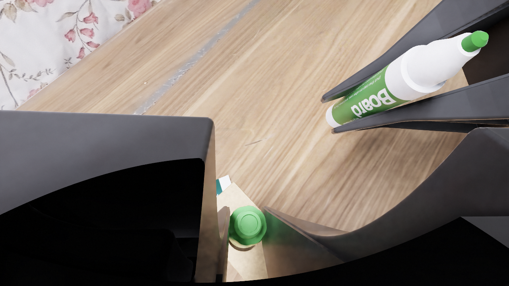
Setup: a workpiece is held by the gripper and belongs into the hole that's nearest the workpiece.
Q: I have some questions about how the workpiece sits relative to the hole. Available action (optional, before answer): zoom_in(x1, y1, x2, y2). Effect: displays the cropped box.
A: zoom_in(190, 186, 290, 286)
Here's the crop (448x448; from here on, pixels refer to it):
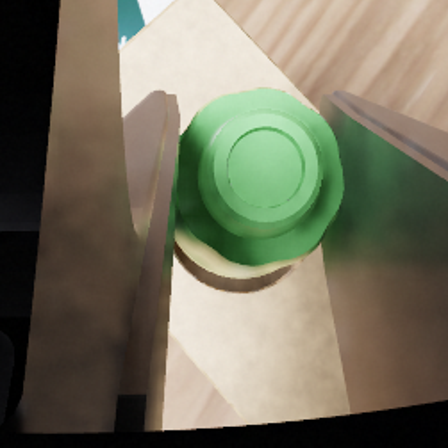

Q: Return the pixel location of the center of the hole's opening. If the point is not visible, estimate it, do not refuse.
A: [240, 209]

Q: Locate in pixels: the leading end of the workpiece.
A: [242, 194]

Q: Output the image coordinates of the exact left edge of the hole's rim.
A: [162, 209]

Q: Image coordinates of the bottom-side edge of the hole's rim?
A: [239, 293]

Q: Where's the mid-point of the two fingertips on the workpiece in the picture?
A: [238, 123]

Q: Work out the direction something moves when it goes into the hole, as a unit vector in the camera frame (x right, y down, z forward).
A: [-0.05, 0.36, 0.93]

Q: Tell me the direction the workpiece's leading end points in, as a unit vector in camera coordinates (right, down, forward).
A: [-0.11, 0.39, 0.92]

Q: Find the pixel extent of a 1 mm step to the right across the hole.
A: 7.4

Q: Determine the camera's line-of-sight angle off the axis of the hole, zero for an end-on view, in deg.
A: 3°

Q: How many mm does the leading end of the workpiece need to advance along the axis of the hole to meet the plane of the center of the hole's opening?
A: Unclear when looking along the axis: roughly 18 to 36 mm. A side view would settle it.

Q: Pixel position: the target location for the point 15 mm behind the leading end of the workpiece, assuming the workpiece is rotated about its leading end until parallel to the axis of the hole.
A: [244, 185]

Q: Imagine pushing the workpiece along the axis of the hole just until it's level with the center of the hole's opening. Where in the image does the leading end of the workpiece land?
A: [239, 209]

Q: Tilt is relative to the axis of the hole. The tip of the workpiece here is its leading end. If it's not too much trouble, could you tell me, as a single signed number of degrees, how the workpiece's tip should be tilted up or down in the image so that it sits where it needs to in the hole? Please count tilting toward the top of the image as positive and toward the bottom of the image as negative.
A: +2°

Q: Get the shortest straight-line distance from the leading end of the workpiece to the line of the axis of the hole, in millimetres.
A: 0.2 mm
